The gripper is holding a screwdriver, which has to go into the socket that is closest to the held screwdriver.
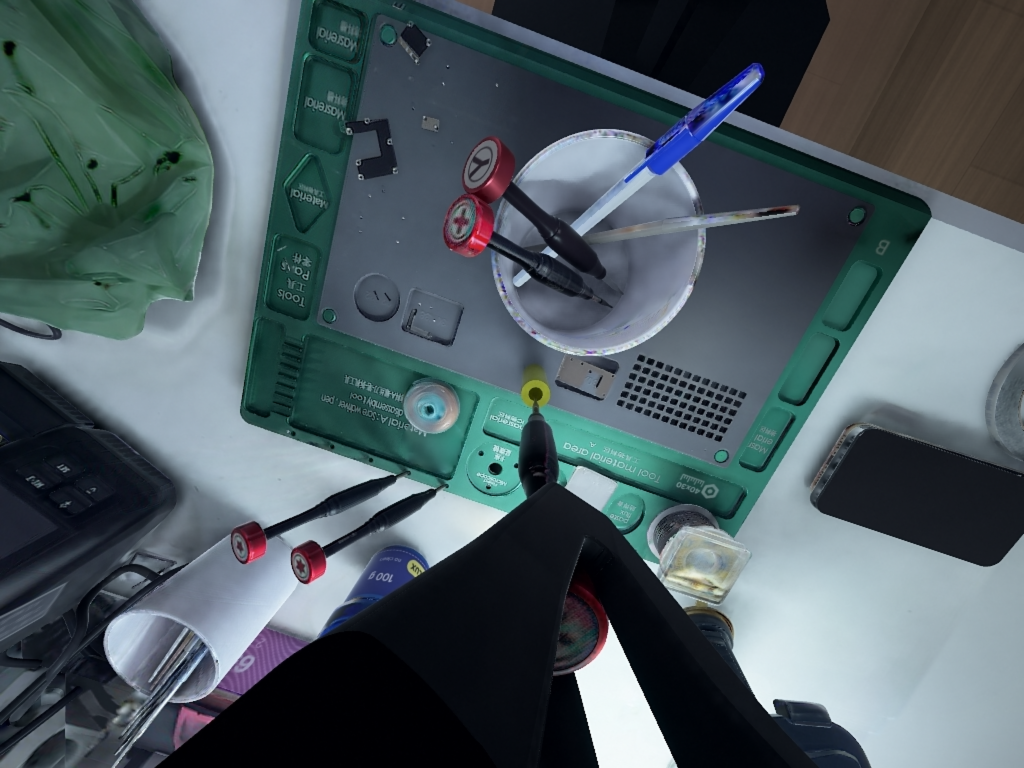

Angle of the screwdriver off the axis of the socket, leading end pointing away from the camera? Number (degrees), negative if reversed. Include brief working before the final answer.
Leading end at (535, 398)
50 mm back along its center line: (536, 432)
If it were straight, that would be at (537, 433)
The difference has a component of 1.4 px toward the camera
At about 2.38 px/mm, that's 1.4 / 2.38 = 0.6 mm
Its back end leans asin(0.6 / 50) = 1° that way, so its leading end points away from the camera
Answer: 1

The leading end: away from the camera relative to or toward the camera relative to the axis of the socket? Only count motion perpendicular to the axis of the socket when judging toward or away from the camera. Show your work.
Leading end at (535, 398), socket at (535, 394)
Gap along the axis ≈ 3.2 mm
Pushed straight in, it lands at (535, 397)
Its miss has a component of 3.0 px away from the camera
Scale that way ≈ 1.74 px/mm
Offset = 3.0 / 1.74 = 1.7 mm
Answer: away

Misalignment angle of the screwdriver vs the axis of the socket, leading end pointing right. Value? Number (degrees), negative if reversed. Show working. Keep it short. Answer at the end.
Leading end at (535, 398)
50 mm back along its center line: (536, 432)
If it were straight, that would be at (537, 433)
The difference has a component of 0.7 px left
At about 2.55 px/mm, that's 0.7 / 2.55 = 0.3 mm
Its back end leans asin(0.3 / 50) = 0° that way
Answer: 0
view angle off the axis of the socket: 15°
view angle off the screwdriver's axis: 15°
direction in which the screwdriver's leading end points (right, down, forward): [0.06, -0.22, 0.97]
